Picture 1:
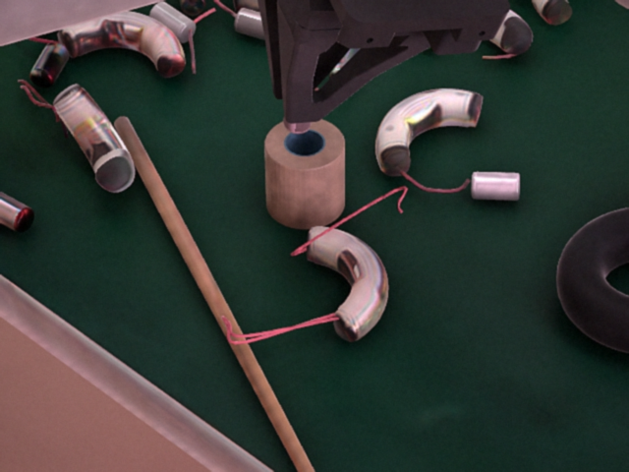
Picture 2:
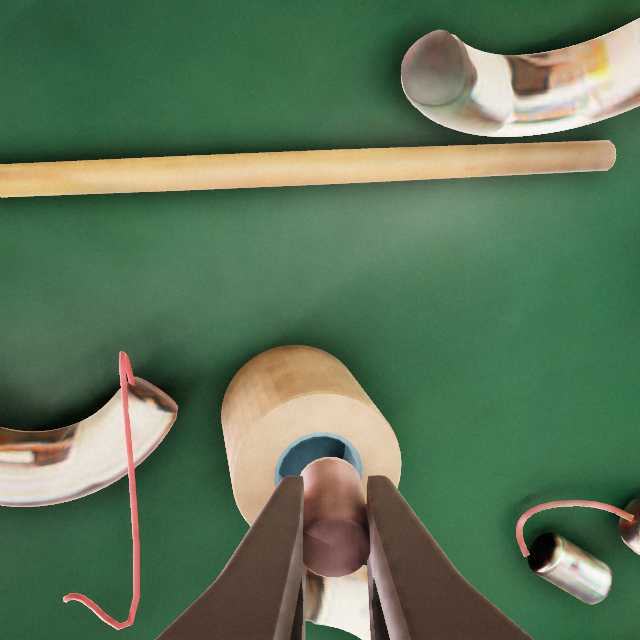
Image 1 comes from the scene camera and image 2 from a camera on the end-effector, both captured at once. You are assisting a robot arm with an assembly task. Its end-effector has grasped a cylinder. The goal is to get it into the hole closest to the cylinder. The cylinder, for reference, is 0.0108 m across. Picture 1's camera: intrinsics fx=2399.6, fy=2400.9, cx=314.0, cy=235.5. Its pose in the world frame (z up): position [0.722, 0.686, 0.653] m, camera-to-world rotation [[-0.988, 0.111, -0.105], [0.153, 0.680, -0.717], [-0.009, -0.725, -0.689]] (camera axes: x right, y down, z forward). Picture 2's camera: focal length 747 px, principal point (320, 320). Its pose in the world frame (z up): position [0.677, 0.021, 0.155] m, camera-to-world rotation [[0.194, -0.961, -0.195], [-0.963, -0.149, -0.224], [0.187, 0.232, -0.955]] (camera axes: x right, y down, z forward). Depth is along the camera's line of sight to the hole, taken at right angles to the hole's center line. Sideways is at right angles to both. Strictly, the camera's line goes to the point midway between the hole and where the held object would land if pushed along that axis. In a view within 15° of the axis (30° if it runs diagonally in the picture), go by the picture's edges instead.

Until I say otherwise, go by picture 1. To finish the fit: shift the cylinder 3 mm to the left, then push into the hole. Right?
Not yet. That move goes the wrong way. Swing the cylinder's rear end 5° to the left and 8° further from the camera, pivoting on its leading end. Shift the cylinder 3 mm to the right. Then push it straight in.
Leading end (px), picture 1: (297, 124)
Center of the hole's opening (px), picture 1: (304, 142)
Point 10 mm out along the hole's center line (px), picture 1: (304, 123)
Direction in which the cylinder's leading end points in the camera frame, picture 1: [-0.08, 0.62, 0.78]
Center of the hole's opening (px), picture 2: (318, 474)
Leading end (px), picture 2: (329, 484)
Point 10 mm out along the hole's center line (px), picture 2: (329, 499)
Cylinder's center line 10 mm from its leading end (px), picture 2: (331, 515)
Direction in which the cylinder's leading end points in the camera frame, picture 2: [-0.03, -0.27, 0.96]
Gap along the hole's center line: 11 mm
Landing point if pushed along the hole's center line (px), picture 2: (317, 458)
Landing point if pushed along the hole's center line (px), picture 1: (297, 144)
